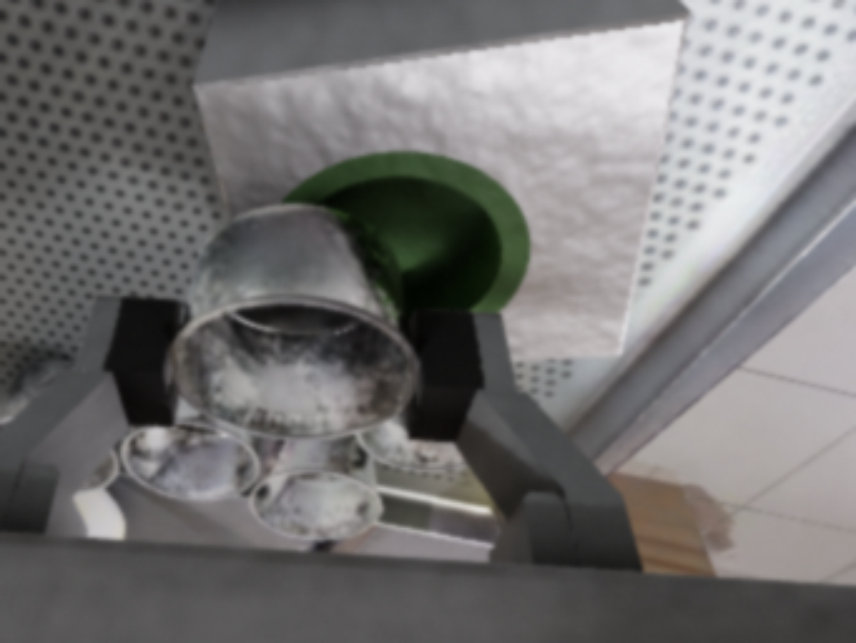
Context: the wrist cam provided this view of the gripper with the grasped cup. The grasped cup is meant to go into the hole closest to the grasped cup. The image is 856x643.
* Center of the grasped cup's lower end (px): [297, 274]
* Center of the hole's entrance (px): [391, 264]
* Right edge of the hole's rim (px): [501, 263]
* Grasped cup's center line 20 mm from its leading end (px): [293, 360]
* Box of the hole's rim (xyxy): [285, 176, 501, 337]
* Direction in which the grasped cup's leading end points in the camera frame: [0.07, -0.75, 0.66]
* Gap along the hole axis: 4.6 mm
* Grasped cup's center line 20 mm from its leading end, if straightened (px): [292, 352]
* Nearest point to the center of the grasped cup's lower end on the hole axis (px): [392, 280]
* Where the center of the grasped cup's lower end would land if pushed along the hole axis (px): [298, 259]

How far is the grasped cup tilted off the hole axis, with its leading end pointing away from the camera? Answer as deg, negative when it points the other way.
-6.1

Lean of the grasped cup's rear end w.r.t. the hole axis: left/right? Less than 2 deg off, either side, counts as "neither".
neither

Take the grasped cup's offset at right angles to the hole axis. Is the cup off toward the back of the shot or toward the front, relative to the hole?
Toward the front

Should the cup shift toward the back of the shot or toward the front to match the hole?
Toward the back
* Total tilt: 6.1 deg
